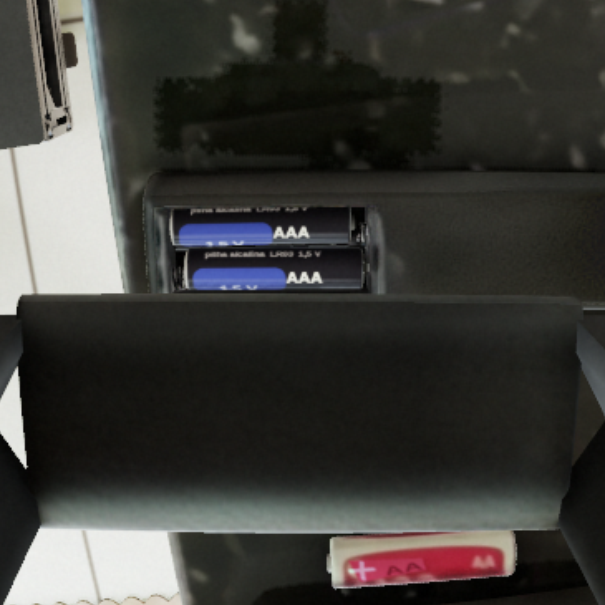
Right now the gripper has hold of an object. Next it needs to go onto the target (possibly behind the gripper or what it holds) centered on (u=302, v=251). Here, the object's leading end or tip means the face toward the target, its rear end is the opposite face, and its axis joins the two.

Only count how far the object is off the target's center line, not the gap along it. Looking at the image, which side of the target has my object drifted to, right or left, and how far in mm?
Left, 0.9 mm
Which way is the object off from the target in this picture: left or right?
left
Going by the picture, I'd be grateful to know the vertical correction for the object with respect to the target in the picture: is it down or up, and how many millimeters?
Down, 14.8 mm
